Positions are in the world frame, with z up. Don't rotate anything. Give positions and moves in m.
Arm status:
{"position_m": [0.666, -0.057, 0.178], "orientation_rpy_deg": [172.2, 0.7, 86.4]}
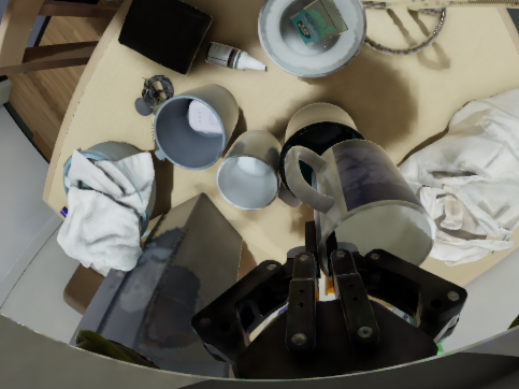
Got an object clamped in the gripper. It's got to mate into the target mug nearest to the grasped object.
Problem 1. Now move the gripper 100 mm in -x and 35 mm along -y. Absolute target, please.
[0.566, -0.092, 0.178]
